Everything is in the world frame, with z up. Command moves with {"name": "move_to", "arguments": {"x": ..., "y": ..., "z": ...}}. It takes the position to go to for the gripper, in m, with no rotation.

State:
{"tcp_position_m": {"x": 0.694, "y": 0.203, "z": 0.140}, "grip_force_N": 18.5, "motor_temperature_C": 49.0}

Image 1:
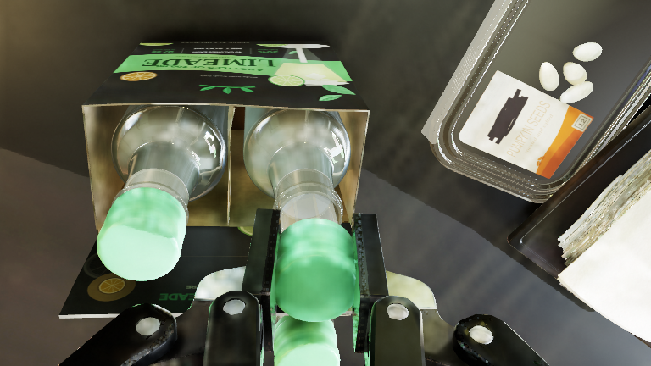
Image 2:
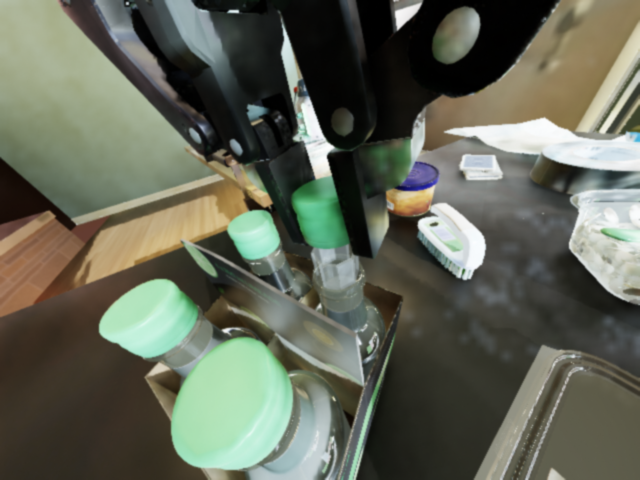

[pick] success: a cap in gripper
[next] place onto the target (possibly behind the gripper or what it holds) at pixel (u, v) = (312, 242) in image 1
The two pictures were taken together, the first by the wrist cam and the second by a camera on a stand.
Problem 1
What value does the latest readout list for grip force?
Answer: 18.5 N

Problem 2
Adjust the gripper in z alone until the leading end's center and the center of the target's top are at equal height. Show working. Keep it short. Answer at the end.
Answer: Now at {"x": 0.694, "y": 0.203, "z": 0.140}
Move by {"x": 0.000, "y": 0.000, "z": -0.009}
x: 0.694 + 0.000 = 0.694
y: 0.203 + 0.000 = 0.203
z: 0.140 - 0.009 = 0.131
=> {"name": "move_to", "arguments": {"x": 0.694, "y": 0.203, "z": 0.131}}
